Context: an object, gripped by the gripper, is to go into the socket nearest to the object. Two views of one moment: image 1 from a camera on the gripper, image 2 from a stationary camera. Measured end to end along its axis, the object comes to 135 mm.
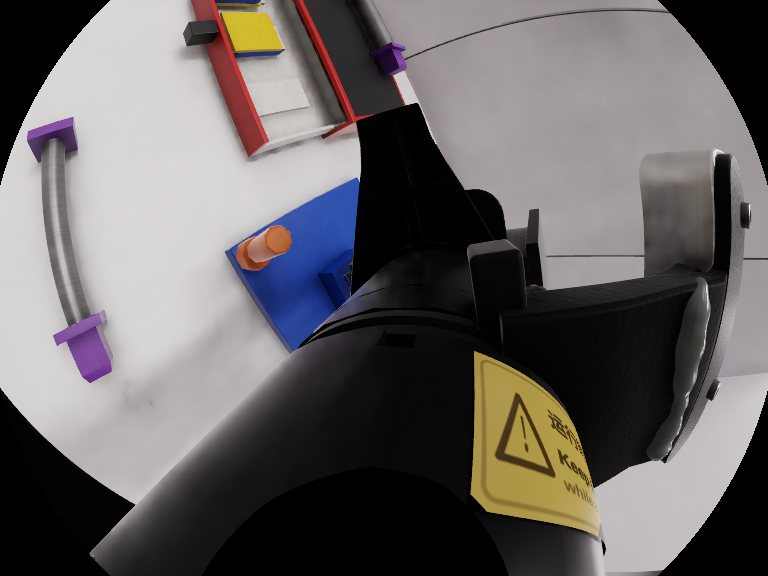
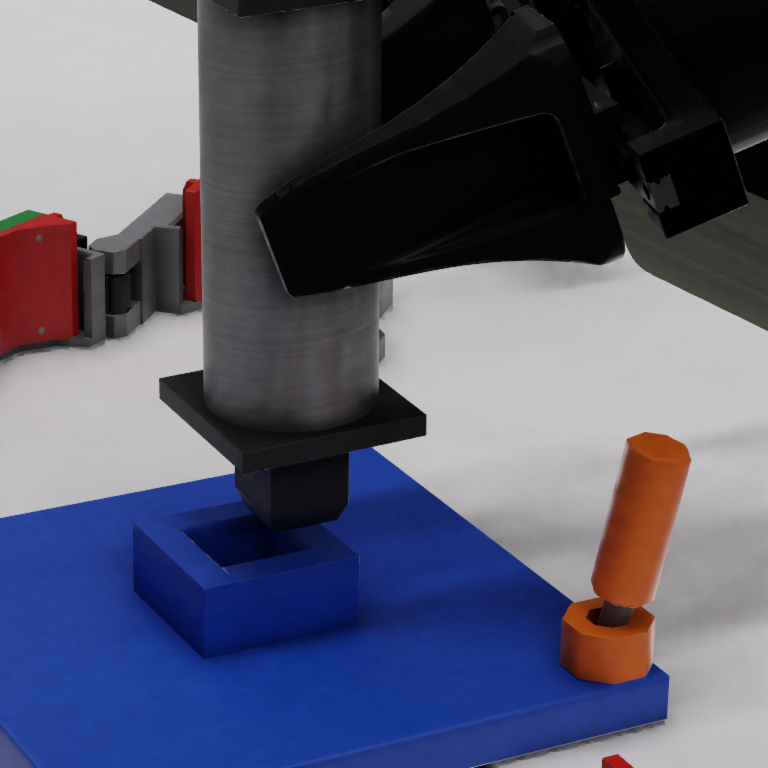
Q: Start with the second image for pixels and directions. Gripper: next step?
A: Move the object 10.8 mm left and 2.4 mm to the far side. Then slide it straight in.
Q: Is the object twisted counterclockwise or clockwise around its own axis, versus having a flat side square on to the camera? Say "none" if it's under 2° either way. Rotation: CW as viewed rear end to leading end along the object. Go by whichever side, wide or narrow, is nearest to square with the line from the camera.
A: Counterclockwise
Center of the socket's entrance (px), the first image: [357, 280]
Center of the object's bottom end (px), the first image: [355, 278]
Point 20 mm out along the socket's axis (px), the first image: [376, 279]
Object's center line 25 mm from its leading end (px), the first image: [380, 276]
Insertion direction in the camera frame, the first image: [-0.79, 0.01, 0.62]
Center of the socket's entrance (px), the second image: [245, 538]
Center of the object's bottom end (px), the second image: [291, 513]
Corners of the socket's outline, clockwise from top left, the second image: [181, 529], [266, 511], [309, 548], [222, 566]
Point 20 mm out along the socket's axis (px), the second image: [245, 460]
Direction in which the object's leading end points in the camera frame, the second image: [-0.01, 0.92, 0.40]
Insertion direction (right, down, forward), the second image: [-0.02, 0.93, 0.38]
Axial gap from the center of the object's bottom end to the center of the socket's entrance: 7.6 mm
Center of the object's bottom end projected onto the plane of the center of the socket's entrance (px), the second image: [291, 543]
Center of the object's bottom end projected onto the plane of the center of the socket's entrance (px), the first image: [348, 279]
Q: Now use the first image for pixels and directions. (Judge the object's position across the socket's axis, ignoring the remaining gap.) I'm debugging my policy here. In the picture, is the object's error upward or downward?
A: Upward
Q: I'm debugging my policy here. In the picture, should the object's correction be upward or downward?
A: Downward
